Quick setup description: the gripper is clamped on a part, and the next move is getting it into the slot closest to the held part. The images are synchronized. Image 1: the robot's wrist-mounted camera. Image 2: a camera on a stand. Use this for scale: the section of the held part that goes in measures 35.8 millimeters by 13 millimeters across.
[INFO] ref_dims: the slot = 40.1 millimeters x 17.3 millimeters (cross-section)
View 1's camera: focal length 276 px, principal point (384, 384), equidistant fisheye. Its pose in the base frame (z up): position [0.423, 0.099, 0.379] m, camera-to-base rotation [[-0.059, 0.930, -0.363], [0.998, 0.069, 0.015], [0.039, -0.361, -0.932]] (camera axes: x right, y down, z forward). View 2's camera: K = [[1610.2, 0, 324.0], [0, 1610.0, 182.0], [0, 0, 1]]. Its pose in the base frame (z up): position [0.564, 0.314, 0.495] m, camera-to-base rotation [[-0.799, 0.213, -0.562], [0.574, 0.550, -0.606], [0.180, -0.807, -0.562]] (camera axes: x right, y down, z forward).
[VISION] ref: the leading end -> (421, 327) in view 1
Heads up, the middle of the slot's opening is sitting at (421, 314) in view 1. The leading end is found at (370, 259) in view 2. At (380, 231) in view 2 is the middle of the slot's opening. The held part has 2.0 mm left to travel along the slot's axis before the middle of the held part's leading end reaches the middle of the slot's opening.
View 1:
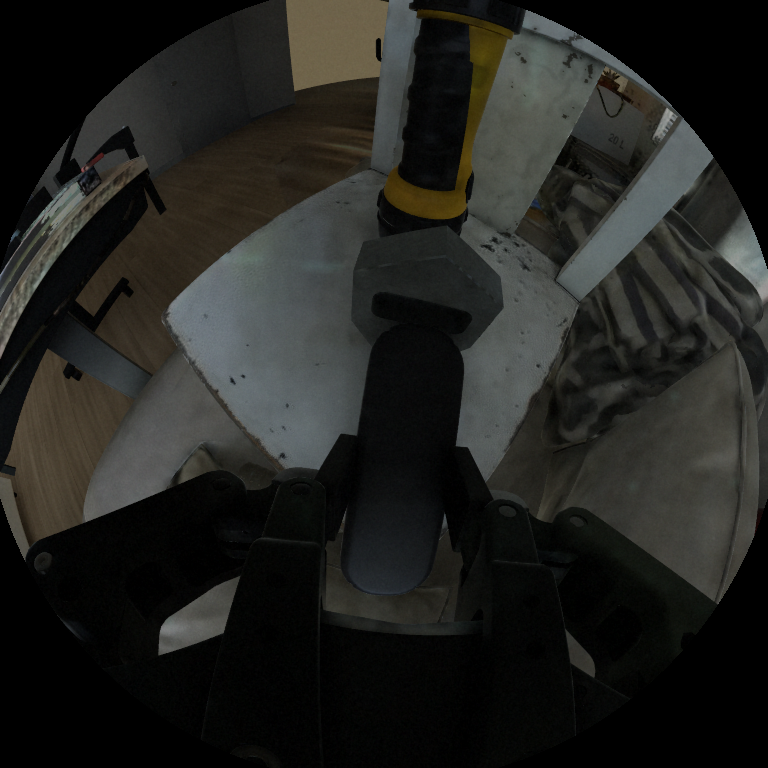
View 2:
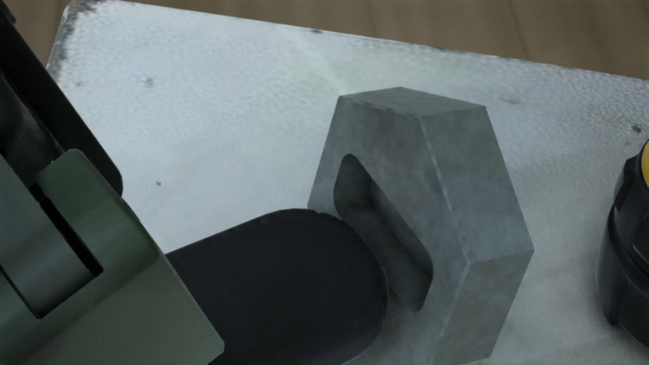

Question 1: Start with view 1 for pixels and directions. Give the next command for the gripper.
Tilt the part's tail end 13° toward the viewer, pivoting on its leading end. Roll it 3° anticlockwise, as seen from its tail end. Move the part 6.4 mm toward the viewer. Then push it straight in.

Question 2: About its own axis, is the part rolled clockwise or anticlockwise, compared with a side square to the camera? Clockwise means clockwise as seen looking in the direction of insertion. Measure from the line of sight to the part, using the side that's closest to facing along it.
clockwise

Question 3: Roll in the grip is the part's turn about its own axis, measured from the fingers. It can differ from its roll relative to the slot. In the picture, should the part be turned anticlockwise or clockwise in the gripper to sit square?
anticlockwise
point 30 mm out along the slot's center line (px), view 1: (412, 383)
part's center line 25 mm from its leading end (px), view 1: (413, 386)
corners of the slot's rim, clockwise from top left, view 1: (373, 289), (476, 314), (460, 336), (369, 315)
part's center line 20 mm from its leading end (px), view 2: (291, 292)
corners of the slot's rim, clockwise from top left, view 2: (346, 144), (438, 264), (416, 322), (329, 202)
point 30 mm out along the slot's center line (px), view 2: (261, 256)
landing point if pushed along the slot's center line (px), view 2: (377, 257)
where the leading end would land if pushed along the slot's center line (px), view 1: (421, 323)

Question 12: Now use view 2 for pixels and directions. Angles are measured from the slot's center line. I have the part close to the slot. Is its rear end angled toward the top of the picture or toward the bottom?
Bottom
